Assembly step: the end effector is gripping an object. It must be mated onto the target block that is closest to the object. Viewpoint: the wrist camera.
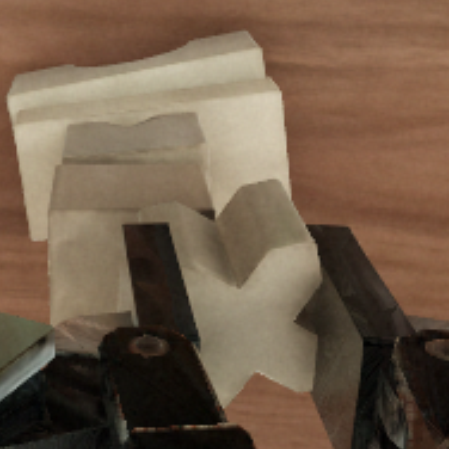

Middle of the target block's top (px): [131, 287]
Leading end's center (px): [221, 257]
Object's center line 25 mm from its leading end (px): [247, 330]
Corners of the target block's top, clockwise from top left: [46, 209], [217, 208], [214, 363], [50, 361]
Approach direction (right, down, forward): [0.10, -0.26, 0.96]
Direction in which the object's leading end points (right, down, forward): [0.05, -0.34, 0.94]
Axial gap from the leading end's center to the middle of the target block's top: 7.2 mm
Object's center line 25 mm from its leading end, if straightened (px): [239, 318]
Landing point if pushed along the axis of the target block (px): [217, 242]
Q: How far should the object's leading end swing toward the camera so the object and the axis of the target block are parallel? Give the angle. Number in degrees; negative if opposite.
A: -5
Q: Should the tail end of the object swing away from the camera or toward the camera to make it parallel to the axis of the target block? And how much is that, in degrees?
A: Toward, 5°
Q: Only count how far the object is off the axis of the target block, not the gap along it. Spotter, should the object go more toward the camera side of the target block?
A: No
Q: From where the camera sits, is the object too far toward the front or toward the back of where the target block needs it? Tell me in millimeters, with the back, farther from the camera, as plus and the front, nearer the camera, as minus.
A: -5.8 mm
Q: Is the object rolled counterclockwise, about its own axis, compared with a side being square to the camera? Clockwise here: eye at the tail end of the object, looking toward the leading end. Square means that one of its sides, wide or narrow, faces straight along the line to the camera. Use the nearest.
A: No
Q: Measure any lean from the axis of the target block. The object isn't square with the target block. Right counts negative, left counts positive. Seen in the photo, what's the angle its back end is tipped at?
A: -2°
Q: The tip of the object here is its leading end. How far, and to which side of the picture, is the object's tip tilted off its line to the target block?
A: 2° to the left
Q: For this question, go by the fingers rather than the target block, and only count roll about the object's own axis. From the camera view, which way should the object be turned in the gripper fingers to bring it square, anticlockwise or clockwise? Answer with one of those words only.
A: clockwise
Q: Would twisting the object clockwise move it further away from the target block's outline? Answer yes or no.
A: No
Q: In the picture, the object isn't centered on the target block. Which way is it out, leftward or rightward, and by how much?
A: Rightward, 15.9 mm
